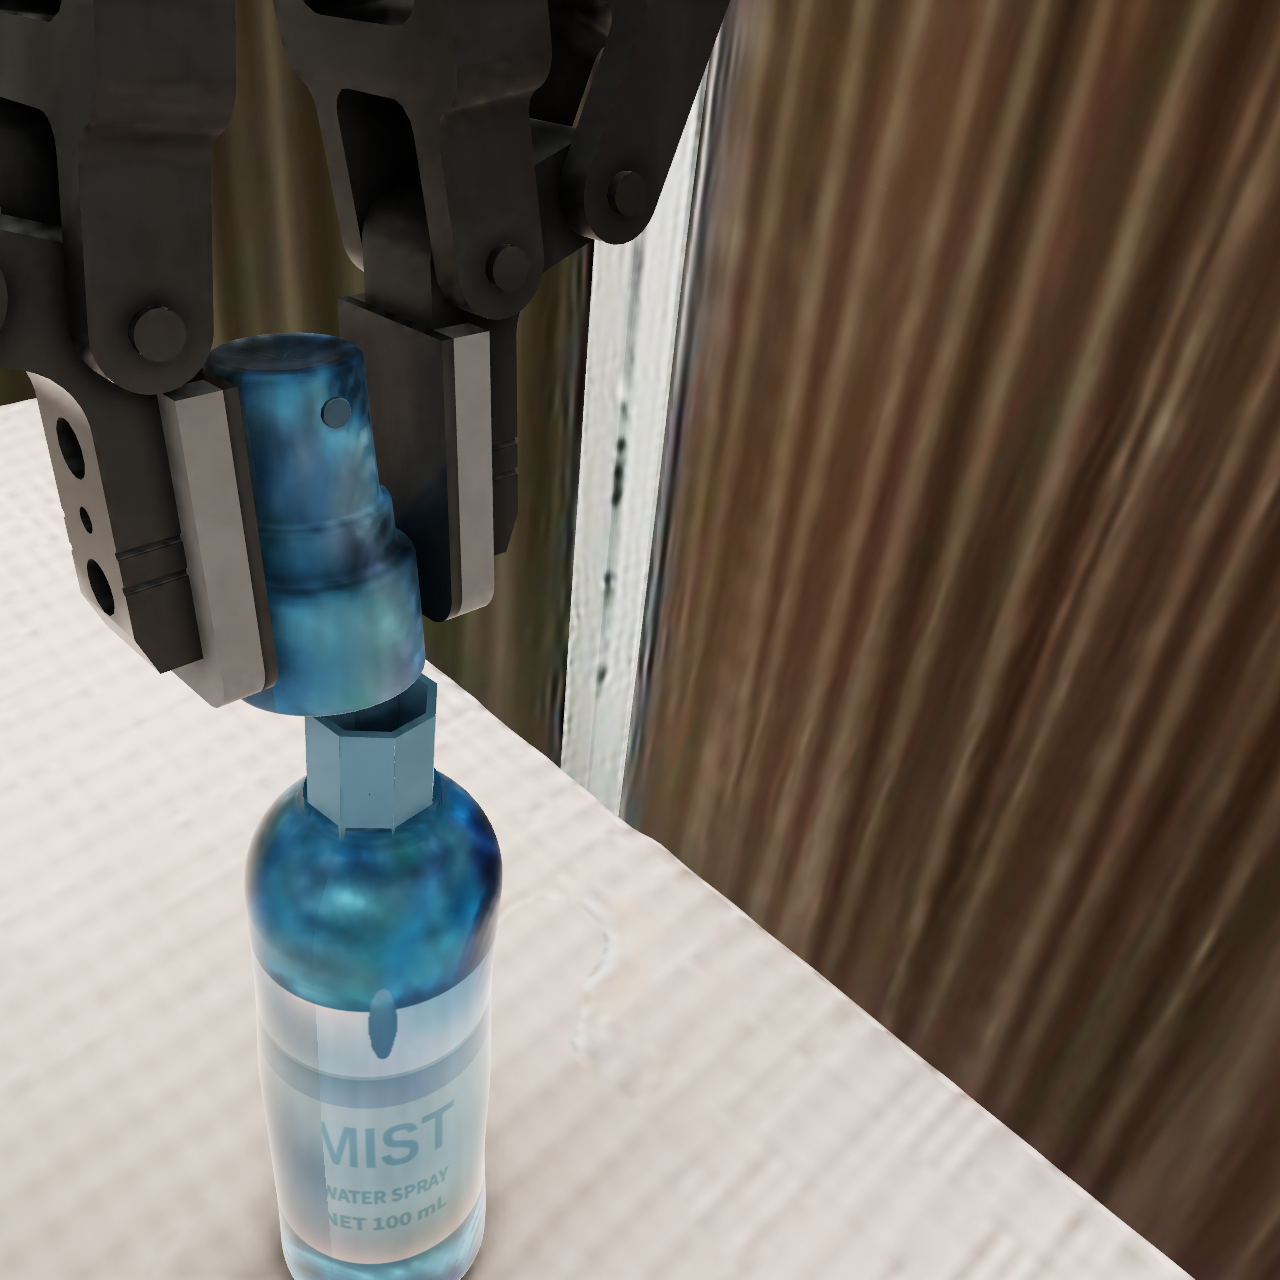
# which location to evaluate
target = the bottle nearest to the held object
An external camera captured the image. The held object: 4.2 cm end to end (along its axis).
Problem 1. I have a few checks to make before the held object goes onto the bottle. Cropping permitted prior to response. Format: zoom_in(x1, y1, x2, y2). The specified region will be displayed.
zoom_in(0, 310, 720, 1030)
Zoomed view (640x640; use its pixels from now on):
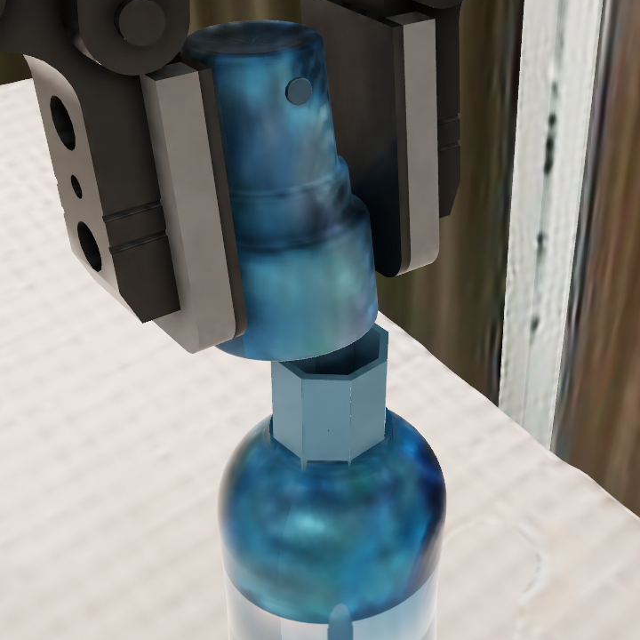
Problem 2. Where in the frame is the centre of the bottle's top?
(330, 342)
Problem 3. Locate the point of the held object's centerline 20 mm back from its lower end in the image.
(277, 193)
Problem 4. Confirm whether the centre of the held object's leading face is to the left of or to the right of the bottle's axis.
Left
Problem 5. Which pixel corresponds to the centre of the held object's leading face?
(291, 320)
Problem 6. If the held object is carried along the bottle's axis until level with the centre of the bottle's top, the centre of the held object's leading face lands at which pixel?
(293, 382)
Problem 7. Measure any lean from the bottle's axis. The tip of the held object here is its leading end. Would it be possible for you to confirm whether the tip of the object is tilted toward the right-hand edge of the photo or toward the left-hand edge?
It is tilted toward the right-hand edge.
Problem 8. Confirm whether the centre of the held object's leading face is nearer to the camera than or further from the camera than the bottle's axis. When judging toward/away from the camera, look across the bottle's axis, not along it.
Nearer
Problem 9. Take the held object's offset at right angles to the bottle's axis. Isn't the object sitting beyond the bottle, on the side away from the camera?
No
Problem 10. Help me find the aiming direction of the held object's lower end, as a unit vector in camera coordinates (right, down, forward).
[-0.03, 0.87, 0.49]
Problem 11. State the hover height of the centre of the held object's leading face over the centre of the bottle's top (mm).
11.7
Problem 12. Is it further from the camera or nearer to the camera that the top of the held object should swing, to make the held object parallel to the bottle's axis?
Nearer
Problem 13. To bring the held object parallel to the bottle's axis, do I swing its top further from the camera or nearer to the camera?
Nearer
